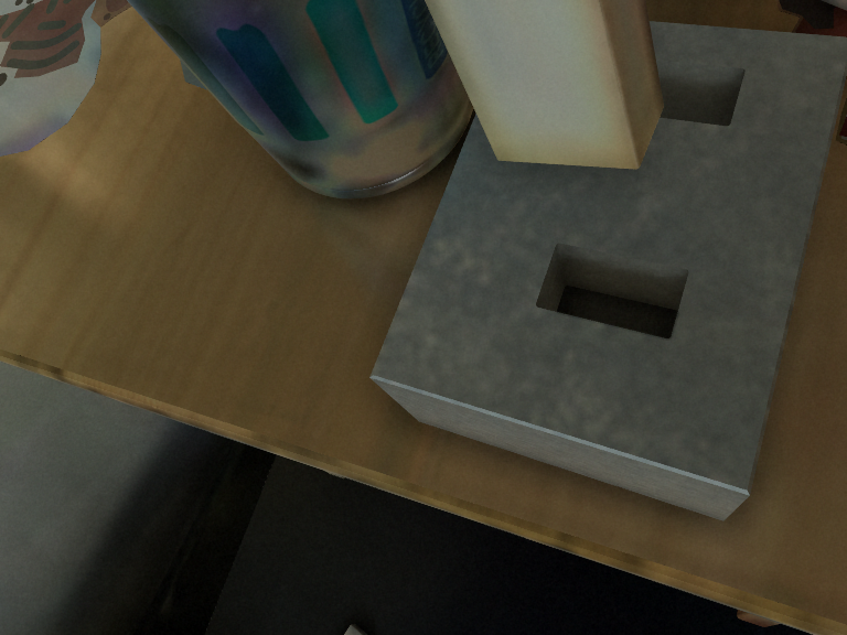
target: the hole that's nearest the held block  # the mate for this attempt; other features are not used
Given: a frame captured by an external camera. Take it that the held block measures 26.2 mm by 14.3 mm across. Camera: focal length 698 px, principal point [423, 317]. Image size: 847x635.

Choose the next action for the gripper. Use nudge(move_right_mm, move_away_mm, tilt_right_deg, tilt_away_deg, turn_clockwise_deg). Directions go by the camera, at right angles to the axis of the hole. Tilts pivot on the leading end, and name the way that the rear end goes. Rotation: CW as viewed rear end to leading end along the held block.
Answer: nudge(3.4, -16.4, 8, -10, -2)
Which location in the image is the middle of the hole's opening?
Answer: [610, 288]
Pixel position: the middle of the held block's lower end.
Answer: [577, 135]
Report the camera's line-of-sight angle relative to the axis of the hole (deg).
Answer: 24°
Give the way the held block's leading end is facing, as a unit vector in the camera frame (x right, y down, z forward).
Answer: [0.39, 0.51, 0.76]
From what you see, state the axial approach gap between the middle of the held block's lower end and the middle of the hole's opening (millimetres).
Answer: 29.8 mm
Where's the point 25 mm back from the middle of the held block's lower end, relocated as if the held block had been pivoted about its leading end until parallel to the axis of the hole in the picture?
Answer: [566, 29]
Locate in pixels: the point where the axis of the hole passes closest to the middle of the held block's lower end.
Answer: [605, 214]
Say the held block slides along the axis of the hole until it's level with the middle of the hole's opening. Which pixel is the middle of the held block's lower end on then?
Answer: [587, 220]
